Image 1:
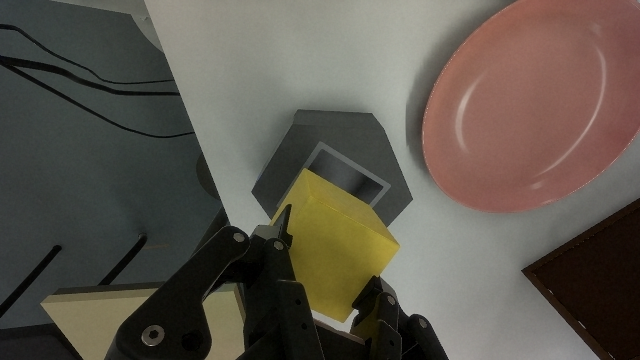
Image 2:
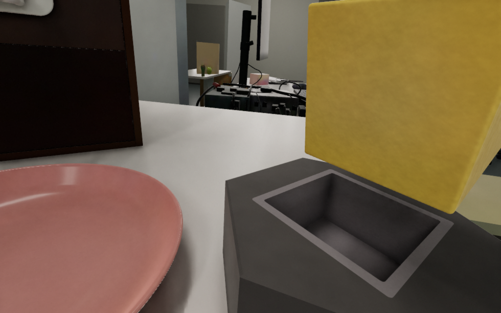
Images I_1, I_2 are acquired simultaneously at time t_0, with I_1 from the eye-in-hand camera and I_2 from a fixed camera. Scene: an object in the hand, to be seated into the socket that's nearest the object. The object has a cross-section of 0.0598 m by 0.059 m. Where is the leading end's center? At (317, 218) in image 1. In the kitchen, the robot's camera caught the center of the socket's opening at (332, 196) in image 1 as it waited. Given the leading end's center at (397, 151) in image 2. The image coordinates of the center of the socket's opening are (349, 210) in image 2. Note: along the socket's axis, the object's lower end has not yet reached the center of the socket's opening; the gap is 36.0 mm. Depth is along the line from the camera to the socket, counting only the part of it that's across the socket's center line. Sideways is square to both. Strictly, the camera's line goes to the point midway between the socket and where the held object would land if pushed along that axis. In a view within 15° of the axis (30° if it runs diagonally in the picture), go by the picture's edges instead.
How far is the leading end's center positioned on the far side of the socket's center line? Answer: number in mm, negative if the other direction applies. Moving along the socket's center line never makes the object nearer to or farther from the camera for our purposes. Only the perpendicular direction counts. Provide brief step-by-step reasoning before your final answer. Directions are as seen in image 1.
Image 1: leading end at (317, 218), socket at (332, 196)
Image 2: leading end at (397, 151), socket at (349, 210)
Let g be the gap along the axis, d the offset away from image 1's camera, and s the offset to the right in image 1
s ≈ -13.0 mm
In image 1 it looks 16.4 mm out along the axis: 0.5 g + 0.87 d + 0.05 s = 16.4
In image 2 it looks 31.9 mm out along the axis: 0.87 g + 0.49 d - 0.1 s = 31.9
Solving: g = 35.7 mm, d = -0.9 mm
=> -0.9
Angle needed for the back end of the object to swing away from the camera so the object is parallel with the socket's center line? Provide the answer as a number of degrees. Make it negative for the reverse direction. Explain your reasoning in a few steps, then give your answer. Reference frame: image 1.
If it were straight, the object would be seen about 35° from end-on
It's seen about 25° from end-on
Its back end leans 35 - 25 = 10° towards the camera, so its leading end points away from the camera
=> +10
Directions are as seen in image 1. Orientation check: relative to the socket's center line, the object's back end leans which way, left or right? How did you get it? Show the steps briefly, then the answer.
Leading end at (317, 218)
50 mm back along its center line: (325, 254)
If it were straight, that would be at (316, 266)
The difference has a component of 9.4 px right
At about 1.68 px/mm, that's 9.4 / 1.68 = 5.6 mm
Its back end leans asin(5.6 / 50) = 6° that way, so its leading end points left
=> right
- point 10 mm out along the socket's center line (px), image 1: (333, 201)
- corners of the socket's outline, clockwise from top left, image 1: (321, 148), (384, 186), (341, 236), (282, 204)
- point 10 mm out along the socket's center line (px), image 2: (354, 194)
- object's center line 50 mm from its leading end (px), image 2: (425, 29)
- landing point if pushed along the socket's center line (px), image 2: (376, 217)
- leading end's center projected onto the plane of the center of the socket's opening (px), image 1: (317, 195)
